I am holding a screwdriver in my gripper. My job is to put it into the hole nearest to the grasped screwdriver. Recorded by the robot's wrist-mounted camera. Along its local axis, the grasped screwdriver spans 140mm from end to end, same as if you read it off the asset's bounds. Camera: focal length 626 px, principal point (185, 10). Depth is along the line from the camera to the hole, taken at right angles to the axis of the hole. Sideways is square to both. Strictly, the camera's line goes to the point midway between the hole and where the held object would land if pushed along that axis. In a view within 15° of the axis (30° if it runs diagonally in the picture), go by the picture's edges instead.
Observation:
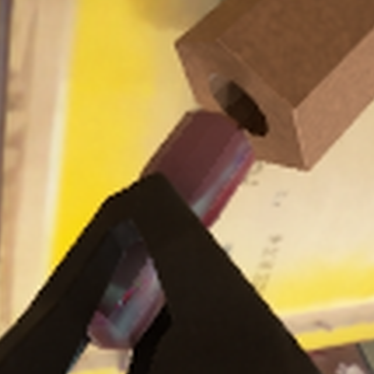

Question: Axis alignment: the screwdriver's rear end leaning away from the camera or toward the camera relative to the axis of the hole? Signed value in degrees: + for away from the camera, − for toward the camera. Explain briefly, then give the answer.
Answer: If it were straight, the screwdriver would be seen about 70° from end-on
It's seen about 61° from end-on
Its rear end leans 70 - 61 = 9° toward the camera, so its leading end points away from the camera
Final answer: -9
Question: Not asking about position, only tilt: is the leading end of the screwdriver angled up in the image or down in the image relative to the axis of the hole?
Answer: Up
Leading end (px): (226, 128)
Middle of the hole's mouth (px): (237, 105)
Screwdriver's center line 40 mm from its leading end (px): (130, 264)
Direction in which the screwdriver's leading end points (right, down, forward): [0.54, -0.61, 0.57]
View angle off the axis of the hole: 68°
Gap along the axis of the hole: 9.4 mm
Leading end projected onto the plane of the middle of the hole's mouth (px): (251, 104)
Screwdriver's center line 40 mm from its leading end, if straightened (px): (105, 246)
